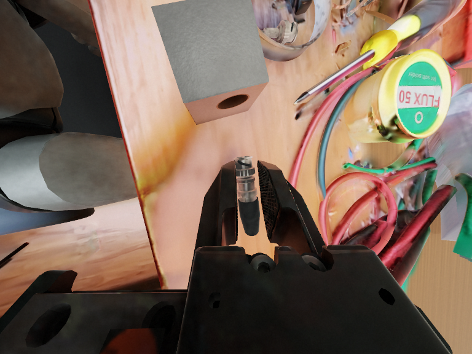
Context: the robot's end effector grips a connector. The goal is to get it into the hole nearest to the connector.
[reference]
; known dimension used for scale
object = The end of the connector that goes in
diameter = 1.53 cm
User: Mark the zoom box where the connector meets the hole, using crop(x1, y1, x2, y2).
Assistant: crop(140, 50, 320, 230)
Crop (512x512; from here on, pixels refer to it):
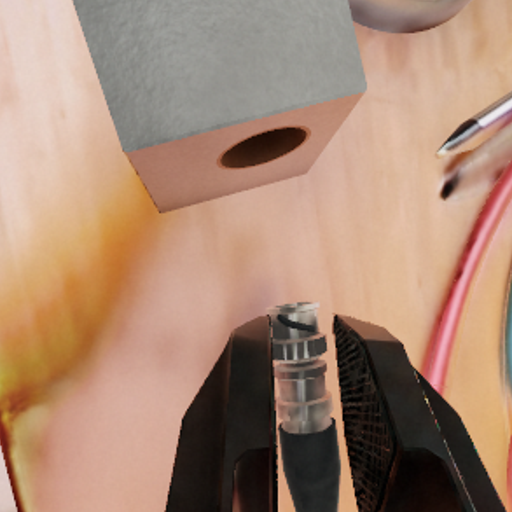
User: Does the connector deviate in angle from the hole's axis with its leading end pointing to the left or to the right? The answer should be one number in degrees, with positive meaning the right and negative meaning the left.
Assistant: 9
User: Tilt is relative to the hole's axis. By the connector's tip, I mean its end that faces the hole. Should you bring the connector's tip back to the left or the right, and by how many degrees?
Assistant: The left, 9°
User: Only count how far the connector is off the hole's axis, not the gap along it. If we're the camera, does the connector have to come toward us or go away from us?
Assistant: toward us
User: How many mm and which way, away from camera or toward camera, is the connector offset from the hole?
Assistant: 2.7 mm away from the camera.
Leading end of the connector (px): (292, 304)
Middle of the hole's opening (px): (263, 149)
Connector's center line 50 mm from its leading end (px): (314, 489)
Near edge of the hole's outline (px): (260, 133)
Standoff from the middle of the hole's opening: 35.1 mm
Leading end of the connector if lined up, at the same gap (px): (305, 301)
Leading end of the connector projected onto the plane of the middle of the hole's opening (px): (250, 157)
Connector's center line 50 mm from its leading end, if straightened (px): (343, 485)
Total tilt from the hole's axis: 9°
